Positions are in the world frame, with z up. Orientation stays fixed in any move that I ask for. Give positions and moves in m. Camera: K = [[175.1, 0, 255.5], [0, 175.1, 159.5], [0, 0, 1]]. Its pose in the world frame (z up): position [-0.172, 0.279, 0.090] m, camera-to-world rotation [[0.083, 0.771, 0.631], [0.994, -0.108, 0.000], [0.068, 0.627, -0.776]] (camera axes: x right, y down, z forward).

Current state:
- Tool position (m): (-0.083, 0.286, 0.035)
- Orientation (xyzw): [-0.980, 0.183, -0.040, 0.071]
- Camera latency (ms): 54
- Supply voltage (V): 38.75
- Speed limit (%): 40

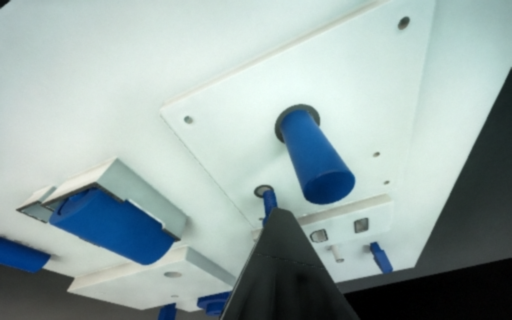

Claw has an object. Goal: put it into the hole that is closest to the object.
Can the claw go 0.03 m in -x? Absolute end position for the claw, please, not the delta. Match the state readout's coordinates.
(-0.113, 0.286, 0.035)
